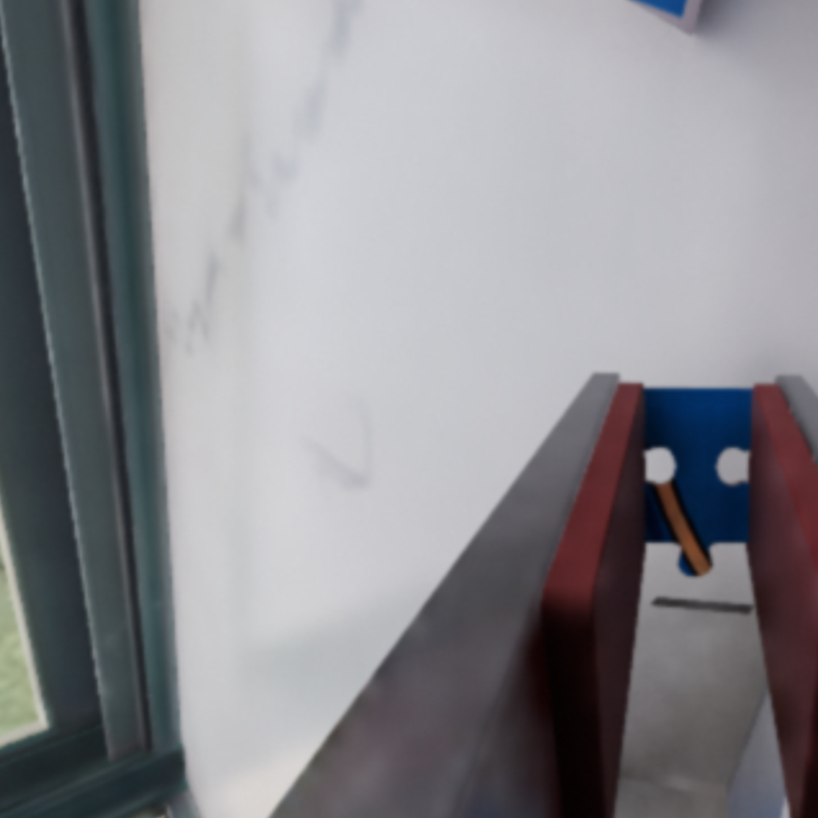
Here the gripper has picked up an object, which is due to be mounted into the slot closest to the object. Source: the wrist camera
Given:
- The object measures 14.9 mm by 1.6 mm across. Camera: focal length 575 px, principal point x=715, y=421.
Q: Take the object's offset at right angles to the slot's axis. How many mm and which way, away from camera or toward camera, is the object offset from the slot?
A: 11.4 mm toward the camera.
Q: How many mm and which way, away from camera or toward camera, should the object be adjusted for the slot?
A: 11.4 mm away from the camera.
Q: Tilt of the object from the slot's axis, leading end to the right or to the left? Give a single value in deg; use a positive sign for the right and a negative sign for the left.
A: -4
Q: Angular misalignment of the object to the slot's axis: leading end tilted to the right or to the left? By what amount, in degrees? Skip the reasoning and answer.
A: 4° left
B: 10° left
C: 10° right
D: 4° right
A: A
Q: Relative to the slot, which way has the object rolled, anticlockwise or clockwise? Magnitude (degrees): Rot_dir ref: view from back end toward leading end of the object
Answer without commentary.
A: 21° anticlockwise
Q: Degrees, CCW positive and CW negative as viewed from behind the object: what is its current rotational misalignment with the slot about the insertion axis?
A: 21°
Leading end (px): x=694, y=574
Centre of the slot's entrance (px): x=701, y=605
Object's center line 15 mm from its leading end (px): x=696, y=463
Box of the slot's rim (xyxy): [649, 597, 754, 614]
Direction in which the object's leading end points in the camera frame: [-0.01, 0.99, 0.12]
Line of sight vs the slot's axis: 65°
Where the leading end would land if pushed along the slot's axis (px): x=699, y=643
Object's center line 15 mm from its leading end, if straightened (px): x=686, y=464
